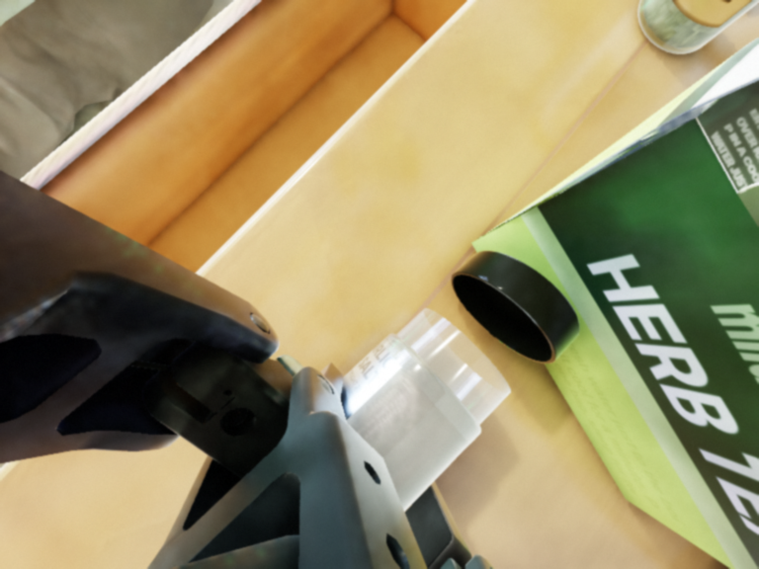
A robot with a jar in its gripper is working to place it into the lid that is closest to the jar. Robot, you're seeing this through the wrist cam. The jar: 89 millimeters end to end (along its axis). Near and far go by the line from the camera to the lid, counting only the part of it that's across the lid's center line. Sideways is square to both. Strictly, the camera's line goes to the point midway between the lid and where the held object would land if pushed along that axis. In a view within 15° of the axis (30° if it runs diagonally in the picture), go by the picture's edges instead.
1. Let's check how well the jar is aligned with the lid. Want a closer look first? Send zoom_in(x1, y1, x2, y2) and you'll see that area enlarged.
zoom_in(260, 200, 590, 530)
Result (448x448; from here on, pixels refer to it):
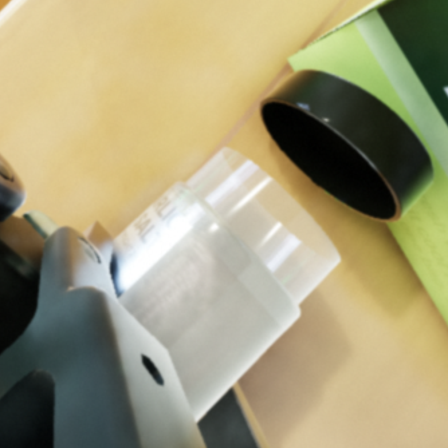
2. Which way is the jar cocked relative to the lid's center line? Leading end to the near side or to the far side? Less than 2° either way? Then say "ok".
ok
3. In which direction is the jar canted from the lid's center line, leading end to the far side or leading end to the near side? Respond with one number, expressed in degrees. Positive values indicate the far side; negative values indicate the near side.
0
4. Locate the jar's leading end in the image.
x=275, y=202
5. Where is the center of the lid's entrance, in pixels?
x=320, y=159
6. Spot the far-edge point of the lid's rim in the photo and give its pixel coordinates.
x=305, y=174
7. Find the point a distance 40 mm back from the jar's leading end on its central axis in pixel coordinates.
x=162, y=312
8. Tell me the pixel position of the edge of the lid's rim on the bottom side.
x=389, y=219
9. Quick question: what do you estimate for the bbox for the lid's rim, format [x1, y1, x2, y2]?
[262, 101, 396, 218]
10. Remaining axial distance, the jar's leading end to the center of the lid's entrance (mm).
17.7 mm
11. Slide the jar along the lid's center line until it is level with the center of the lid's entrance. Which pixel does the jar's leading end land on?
x=321, y=157
